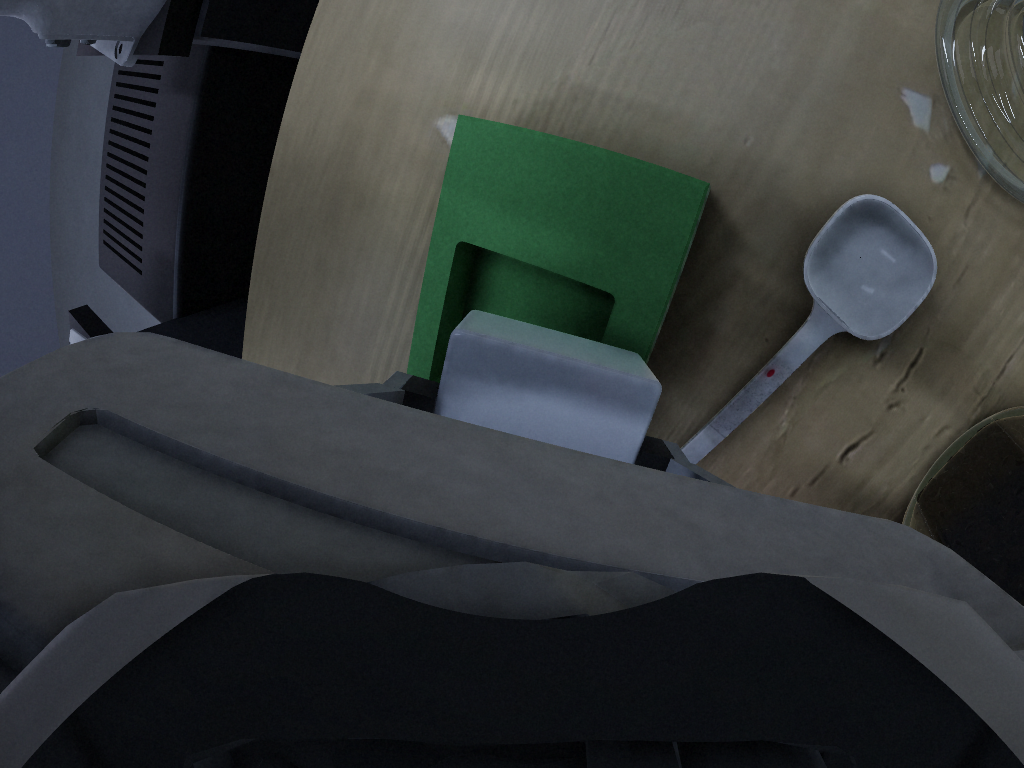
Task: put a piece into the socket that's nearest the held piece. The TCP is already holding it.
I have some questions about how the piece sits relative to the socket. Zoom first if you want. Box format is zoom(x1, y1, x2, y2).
zoom(350, 70, 870, 590)
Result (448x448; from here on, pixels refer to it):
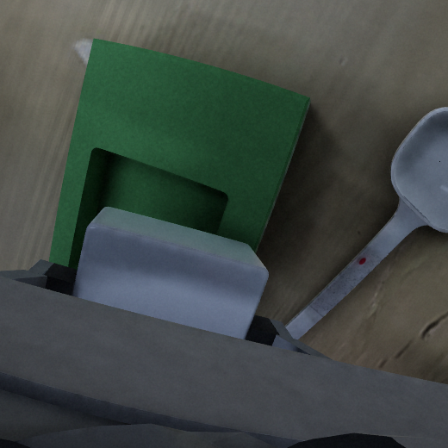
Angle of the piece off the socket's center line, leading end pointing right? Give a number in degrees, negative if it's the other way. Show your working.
Leading end at (158, 295)
10 mm back along its center line: (158, 305)
If it were straight, that would be at (148, 306)
The difference has a component of 9.0 px right
At about 2.7 px/mm, that's 9.0 / 2.7 = 3.3 mm
Its tail end leans asin(3.3 / 10) = 19° that way, so its leading end points left
Answer: -19
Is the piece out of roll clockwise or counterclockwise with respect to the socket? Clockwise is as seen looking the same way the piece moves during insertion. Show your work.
Across its leading end, its midline runs from (86, 276) to (228, 313)
Matched to the socket, that would run from (86, 274) to (228, 315)
So it's rolled about 2° counterclockwise
Answer: counterclockwise
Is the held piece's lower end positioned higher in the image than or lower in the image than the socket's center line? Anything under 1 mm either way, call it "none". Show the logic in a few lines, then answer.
Leading end at (158, 295), socket at (139, 236)
Gap along the axis ≈ 13.4 mm
Pushed straight in, it lands at (170, 281)
Its miss has a component of 41.2 px down in the image
Scale that way ≈ 2.36 px/mm
Offset = 41.2 / 2.36 = 17.5 mm
Answer: lower
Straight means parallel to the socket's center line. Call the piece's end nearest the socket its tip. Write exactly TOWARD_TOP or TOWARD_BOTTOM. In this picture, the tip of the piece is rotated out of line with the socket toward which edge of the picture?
TOWARD_BOTTOM
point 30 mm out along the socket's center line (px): (104, 261)
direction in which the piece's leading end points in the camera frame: [0.06, -0.32, 0.95]
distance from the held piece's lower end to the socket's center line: 22.0 mm
